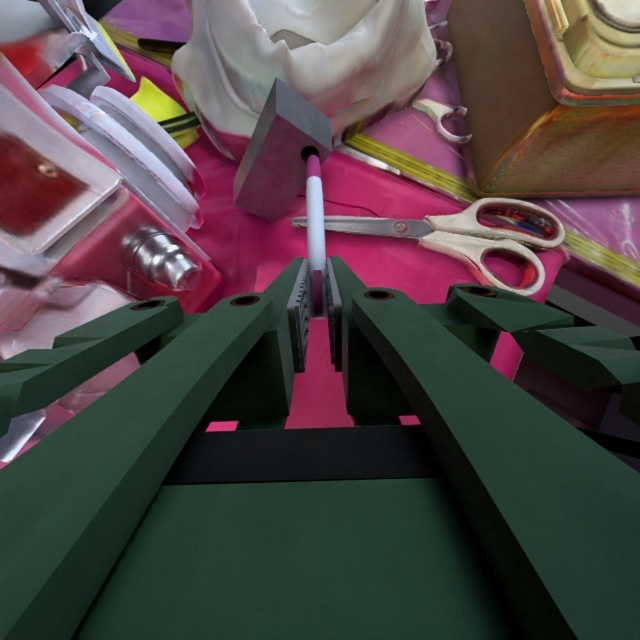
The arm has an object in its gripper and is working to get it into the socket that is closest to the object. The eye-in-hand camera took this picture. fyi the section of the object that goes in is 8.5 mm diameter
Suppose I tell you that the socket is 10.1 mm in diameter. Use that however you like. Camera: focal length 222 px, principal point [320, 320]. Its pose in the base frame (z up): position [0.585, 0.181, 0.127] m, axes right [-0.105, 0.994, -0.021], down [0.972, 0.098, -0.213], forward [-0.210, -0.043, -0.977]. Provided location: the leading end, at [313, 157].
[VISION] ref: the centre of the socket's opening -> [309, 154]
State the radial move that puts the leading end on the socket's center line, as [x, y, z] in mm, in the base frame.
[0.3, -1.7, -0.2]
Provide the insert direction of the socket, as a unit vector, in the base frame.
[-0.99, -0.15, 0.00]
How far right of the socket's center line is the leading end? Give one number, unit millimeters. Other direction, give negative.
2
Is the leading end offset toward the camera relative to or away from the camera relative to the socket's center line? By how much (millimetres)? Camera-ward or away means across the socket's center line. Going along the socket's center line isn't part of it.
0 mm
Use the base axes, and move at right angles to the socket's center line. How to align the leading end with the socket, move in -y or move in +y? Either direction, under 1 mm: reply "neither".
-y
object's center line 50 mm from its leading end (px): [315, 234]
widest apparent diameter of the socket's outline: 17 px
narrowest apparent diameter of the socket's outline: 16 px
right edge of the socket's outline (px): [318, 154]
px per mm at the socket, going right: 1.7
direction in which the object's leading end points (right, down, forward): [-0.04, -0.98, 0.21]
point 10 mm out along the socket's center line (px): [310, 168]
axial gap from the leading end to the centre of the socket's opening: 3 mm
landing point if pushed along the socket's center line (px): [312, 154]
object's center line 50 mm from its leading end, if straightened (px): [316, 234]
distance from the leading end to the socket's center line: 2 mm
